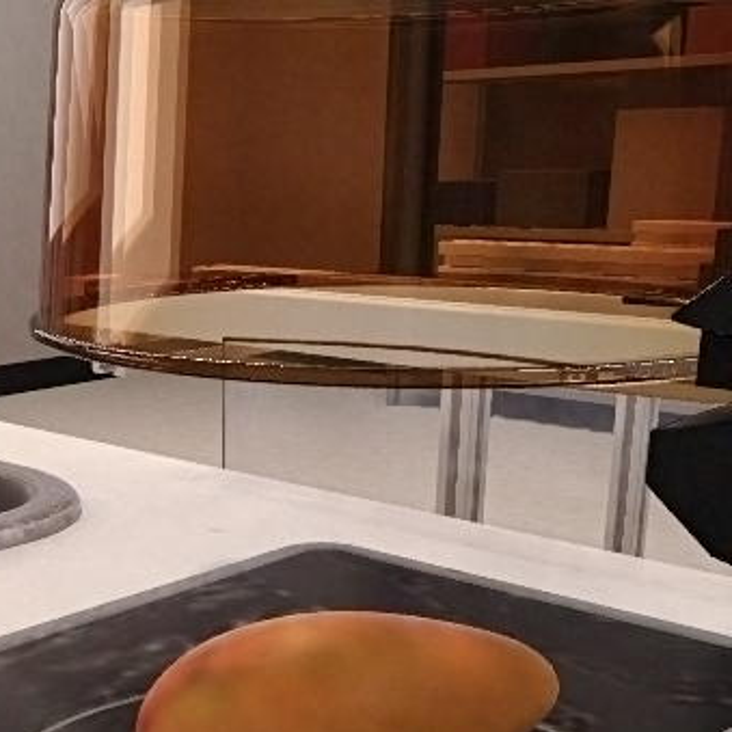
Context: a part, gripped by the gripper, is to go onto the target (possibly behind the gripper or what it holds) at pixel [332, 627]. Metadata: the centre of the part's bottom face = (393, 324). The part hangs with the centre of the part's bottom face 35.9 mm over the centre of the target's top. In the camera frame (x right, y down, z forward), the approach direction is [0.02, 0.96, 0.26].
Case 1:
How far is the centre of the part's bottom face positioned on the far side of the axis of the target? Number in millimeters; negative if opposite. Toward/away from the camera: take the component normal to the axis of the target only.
5.4

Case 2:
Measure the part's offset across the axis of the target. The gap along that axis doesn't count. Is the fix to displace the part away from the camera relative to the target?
No

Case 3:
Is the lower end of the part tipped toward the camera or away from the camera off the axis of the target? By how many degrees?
1° away

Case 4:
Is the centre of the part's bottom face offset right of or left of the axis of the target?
Right
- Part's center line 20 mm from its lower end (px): (402, 145)
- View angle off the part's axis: 82°
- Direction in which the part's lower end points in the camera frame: [0.03, 0.96, 0.27]
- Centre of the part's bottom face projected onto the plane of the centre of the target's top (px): (380, 615)
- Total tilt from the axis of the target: 1°
